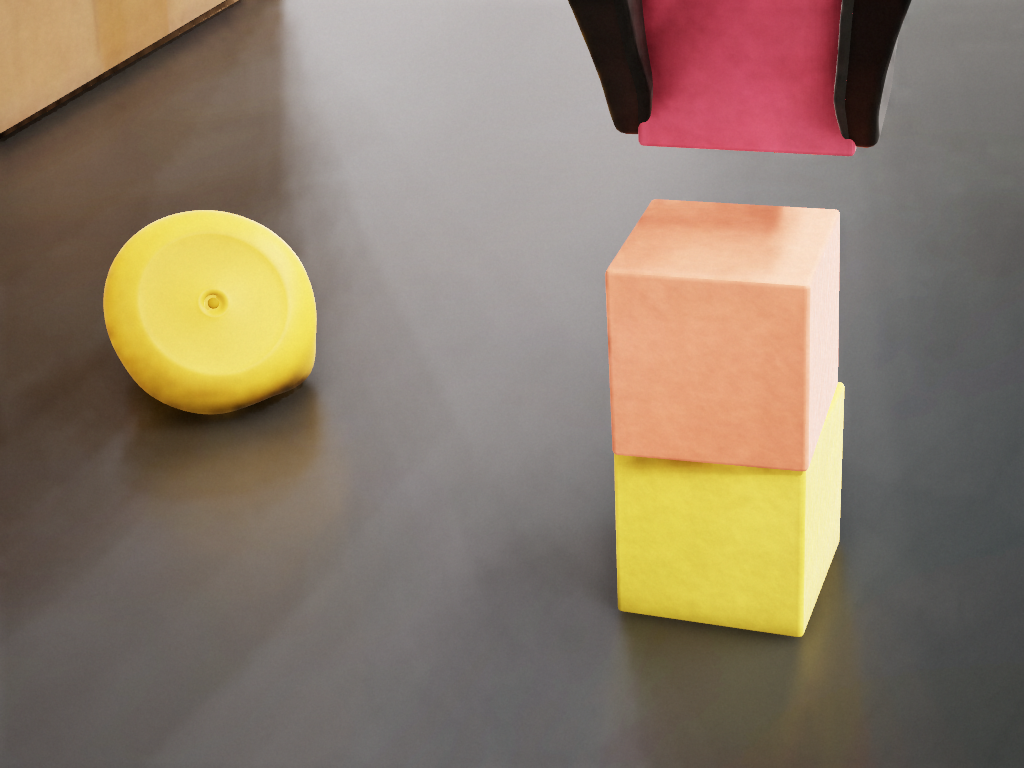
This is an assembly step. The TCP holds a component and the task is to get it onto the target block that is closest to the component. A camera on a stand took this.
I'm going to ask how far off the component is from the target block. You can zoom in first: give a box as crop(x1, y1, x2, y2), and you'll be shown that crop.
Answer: crop(530, 0, 990, 460)
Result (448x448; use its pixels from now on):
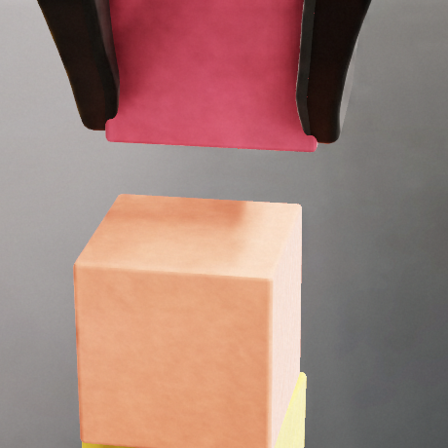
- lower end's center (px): (221, 114)
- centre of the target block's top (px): (190, 232)
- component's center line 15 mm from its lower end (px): (223, 32)
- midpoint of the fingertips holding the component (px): (218, 103)
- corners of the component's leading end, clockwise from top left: (136, 77), (332, 86), (316, 154), (103, 143)
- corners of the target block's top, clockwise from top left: (117, 191), (304, 202), (273, 278), (70, 264)
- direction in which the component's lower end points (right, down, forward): [0.04, 0.88, 0.46]
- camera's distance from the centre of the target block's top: 34.0 cm
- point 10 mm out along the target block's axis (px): (190, 179)
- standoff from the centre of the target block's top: 1.81 cm
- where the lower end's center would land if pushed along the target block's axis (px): (220, 209)
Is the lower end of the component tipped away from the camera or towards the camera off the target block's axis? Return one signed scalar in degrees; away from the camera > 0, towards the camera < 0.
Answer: +1
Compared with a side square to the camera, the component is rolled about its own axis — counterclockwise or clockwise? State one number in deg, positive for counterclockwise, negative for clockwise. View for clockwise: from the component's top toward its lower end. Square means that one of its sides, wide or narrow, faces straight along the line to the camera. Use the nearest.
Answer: -7
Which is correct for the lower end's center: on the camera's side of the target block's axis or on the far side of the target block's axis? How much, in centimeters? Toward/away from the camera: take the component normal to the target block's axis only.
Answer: 1.10 cm to the far side
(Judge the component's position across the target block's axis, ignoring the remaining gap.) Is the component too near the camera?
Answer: No
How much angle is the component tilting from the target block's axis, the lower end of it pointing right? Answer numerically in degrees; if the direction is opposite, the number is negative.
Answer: -1
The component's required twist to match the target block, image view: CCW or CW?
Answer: CW
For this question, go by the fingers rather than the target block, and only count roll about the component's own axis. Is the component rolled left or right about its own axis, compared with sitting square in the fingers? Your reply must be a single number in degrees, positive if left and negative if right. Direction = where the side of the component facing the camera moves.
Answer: -2
